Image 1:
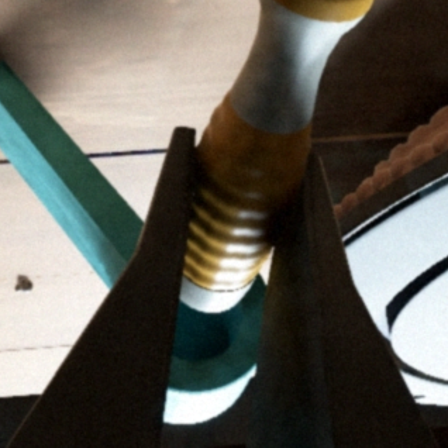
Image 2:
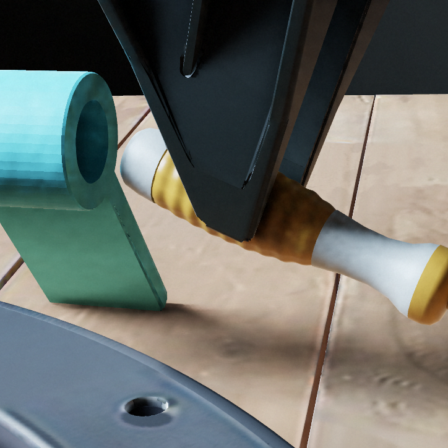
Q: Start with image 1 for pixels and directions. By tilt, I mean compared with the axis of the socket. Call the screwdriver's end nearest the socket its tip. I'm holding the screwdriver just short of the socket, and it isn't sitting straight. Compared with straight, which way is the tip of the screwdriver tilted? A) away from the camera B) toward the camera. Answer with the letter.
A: B

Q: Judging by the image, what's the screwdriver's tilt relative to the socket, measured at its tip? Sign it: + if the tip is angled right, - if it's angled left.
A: -2.4°

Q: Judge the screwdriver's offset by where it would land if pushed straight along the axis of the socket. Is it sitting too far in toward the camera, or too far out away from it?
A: Too far out away from it
